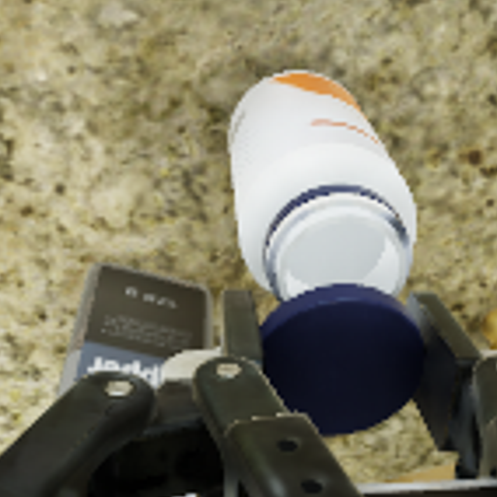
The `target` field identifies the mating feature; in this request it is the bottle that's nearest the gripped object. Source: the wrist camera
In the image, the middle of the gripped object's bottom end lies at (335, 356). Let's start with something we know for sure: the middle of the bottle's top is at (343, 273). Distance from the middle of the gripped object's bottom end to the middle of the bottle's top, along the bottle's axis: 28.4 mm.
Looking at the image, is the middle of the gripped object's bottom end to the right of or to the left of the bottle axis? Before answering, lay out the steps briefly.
Leading end at (335, 356), bottle at (343, 273)
Gap along the axis ≈ 28.4 mm
Pushed straight on, it lands at (318, 287)
Its miss has a component of 27.9 px left
Scale that way ≈ 3.97 px/mm
Offset = 27.9 / 3.97 = 7.0 mm
Answer: left

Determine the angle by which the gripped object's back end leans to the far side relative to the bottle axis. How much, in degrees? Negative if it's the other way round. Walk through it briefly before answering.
Leading end at (335, 356)
10 mm back along its center line: (342, 385)
If it were straight, that would be at (342, 384)
The difference has a component of 0.7 px to the far side
At about 3.58 px/mm, that's 0.7 / 3.58 = 0.2 mm
Its back end leans asin(0.2 / 10) = 1° that way, so its leading end points to the near side
Answer: +1

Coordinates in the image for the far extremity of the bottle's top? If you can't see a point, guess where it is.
(357, 325)

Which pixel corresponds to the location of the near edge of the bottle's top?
(327, 217)

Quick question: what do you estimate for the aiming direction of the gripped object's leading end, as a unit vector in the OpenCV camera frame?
[-0.04, -0.57, 0.82]

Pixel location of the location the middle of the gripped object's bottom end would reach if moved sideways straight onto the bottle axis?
(364, 340)

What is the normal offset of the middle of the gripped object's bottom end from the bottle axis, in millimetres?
7.3
